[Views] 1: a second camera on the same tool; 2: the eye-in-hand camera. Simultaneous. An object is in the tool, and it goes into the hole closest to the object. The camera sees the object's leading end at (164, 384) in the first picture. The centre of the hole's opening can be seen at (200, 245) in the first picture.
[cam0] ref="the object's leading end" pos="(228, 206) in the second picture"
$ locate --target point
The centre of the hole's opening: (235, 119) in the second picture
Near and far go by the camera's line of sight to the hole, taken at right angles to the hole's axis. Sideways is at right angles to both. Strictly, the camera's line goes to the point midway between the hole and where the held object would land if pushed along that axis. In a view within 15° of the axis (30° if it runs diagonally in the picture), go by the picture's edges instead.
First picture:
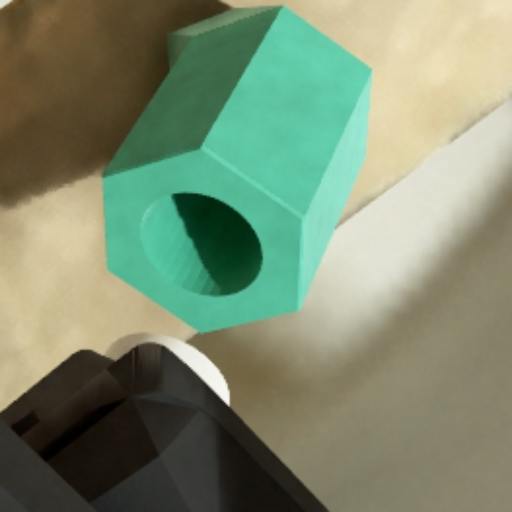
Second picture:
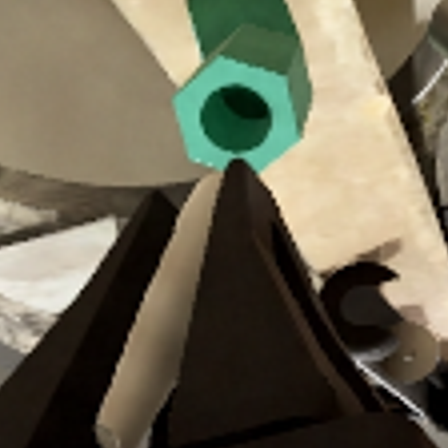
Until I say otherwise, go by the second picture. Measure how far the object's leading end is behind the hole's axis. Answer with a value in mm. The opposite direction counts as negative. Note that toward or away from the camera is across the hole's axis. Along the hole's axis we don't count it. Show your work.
The second picture: leading end at (228, 206), hole at (235, 119)
The first picture: leading end at (164, 384), hole at (200, 245)
Let g be the gap along the axis, d the offset away from the second picture's camera, and s the offset to the right in the second picture
s ≈ 7.6 mm
In the second picture it looks 17.7 mm out along the axis: 0.35 g + 0.94 d - 0.05 s = 17.7
In the first picture it looks 17.2 mm out along the axis: 0.68 g - 0.17 d - 0.71 s = 17.2
Solving: g = 34.8 mm, d = 6.3 mm
=> 6.3

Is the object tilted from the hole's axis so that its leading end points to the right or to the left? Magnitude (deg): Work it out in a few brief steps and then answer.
Leading end at (228, 206)
50 mm back along its center line: (170, 324)
If it were straight, that would be at (175, 328)
The difference has a component of 6.6 px to the left
At about 6.07 px/mm, that's 6.6 / 6.07 = 1.1 mm
Its back end leans asin(1.1 / 50) = 1° that way, so its leading end points to the right
=> right, 1 degree
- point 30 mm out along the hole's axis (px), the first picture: (126, 384)
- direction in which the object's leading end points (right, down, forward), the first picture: [0.28, -0.60, 0.75]
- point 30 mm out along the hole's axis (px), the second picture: (213, 160)
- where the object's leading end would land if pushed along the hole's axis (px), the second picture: (252, 152)
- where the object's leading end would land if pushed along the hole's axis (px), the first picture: (249, 218)

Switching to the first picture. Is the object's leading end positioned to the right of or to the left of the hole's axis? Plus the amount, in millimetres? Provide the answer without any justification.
right, 4.3 mm
